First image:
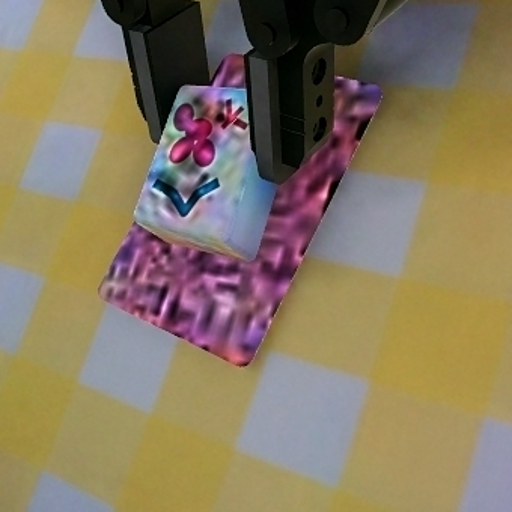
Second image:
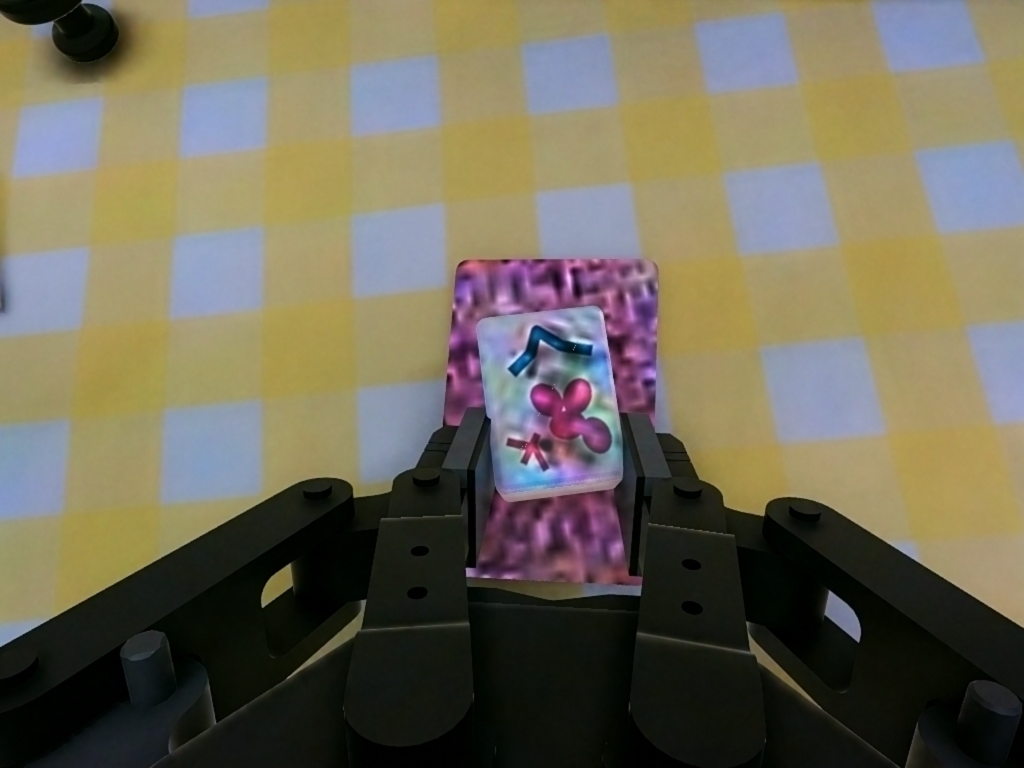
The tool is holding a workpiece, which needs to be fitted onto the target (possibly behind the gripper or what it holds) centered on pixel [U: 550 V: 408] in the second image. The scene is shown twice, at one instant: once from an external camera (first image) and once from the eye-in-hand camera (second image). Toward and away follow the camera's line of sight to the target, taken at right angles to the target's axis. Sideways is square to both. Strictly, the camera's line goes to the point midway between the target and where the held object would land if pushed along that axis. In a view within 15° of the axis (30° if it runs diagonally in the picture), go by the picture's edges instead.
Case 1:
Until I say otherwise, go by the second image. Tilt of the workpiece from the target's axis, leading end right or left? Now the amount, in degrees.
0°

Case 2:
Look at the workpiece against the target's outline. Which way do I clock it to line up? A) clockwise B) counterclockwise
A

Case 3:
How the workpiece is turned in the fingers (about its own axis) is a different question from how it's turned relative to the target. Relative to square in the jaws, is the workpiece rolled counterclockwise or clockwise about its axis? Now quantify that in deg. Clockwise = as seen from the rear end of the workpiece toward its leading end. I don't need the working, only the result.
9° counterclockwise

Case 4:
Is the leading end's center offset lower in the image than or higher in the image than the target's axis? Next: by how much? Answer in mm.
2.4 mm lower

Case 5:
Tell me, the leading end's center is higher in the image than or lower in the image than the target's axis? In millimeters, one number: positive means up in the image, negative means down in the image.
-2.4

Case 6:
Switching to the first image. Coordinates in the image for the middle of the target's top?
(232, 196)

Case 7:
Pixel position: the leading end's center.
(231, 185)

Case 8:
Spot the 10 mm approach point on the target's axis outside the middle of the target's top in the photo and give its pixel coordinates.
(218, 183)

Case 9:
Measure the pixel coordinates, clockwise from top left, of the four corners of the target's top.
(222, 48), (387, 86), (245, 376), (94, 295)

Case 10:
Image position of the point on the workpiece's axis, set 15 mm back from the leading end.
(209, 164)

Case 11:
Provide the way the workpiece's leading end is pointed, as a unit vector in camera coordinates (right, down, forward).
[0.47, 0.32, 0.82]

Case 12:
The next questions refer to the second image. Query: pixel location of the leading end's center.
(549, 414)

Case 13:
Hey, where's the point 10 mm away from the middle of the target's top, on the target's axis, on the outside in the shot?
(549, 399)

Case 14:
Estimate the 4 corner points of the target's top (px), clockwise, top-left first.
(456, 254), (658, 259), (659, 589), (428, 575)

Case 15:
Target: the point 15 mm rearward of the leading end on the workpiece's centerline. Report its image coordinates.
(549, 400)

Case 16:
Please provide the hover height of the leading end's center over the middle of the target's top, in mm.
3.5

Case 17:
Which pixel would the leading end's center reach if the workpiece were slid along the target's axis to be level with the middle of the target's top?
(549, 417)

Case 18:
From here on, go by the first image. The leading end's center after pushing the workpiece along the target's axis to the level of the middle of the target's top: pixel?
(236, 189)

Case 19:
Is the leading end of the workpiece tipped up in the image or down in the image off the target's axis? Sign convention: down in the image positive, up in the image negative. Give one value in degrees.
0
